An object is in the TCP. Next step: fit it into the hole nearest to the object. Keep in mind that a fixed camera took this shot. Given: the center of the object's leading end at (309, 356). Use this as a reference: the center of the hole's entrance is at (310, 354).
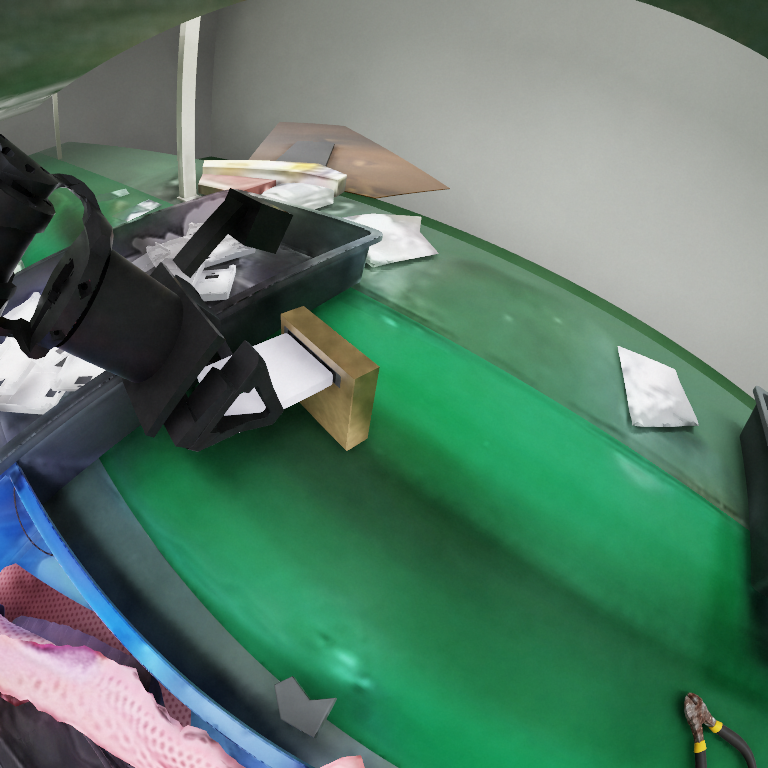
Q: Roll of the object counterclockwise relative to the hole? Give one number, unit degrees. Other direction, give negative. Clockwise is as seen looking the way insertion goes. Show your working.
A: Across its leading end, its midline runs from (287, 336) to (333, 379)
Matched to the hole, that would run from (287, 337) to (333, 378)
So it's rolled about 0°
Final answer: 0
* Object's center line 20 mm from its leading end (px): (288, 365)
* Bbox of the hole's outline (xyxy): [287, 329, 336, 383]
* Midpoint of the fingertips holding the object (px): (252, 389)
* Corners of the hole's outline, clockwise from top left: (287, 329), (336, 373), (335, 383), (287, 339)
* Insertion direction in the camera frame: [0.72, -0.39, 0.57]
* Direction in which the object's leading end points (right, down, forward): [0.72, -0.40, 0.57]
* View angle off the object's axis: 63°
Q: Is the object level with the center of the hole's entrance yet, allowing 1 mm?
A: Yes
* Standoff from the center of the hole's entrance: 0.7 mm
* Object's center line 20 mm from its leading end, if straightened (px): (288, 365)
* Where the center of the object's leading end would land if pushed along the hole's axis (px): (309, 356)
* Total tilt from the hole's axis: 1°
